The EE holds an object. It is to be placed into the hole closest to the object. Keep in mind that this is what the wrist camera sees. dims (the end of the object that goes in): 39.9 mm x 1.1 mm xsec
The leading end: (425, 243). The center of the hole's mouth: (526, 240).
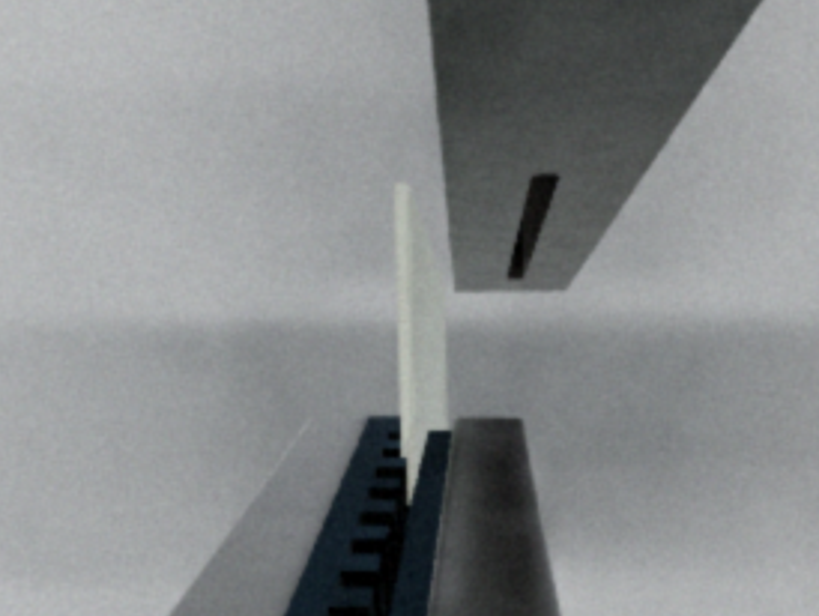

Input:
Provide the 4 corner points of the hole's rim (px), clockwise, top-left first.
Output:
(531, 174), (560, 174), (523, 279), (506, 279)
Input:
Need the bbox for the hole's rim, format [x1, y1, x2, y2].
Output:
[506, 174, 560, 279]
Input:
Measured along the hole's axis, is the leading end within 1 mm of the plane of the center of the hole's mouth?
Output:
Yes
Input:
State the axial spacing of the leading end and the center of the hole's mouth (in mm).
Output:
0.9 mm
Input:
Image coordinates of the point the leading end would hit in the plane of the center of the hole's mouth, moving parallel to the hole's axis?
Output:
(425, 232)
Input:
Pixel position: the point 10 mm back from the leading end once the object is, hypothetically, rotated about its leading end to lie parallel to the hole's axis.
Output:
(430, 359)
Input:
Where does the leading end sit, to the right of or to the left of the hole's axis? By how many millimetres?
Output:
Left, 9.3 mm
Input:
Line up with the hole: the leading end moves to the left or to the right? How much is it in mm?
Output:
Right, 9.3 mm
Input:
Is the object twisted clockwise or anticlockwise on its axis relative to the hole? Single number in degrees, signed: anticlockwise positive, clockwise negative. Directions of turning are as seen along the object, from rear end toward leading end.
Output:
2
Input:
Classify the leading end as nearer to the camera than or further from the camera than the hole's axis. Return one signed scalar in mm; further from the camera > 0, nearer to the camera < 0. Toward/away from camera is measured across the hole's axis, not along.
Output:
-3.4
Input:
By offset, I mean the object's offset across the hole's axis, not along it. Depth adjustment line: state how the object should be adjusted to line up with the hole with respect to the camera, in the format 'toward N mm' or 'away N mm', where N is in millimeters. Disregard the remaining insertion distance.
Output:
away 3.4 mm
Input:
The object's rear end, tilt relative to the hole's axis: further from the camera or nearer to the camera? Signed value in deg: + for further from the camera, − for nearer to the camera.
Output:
1
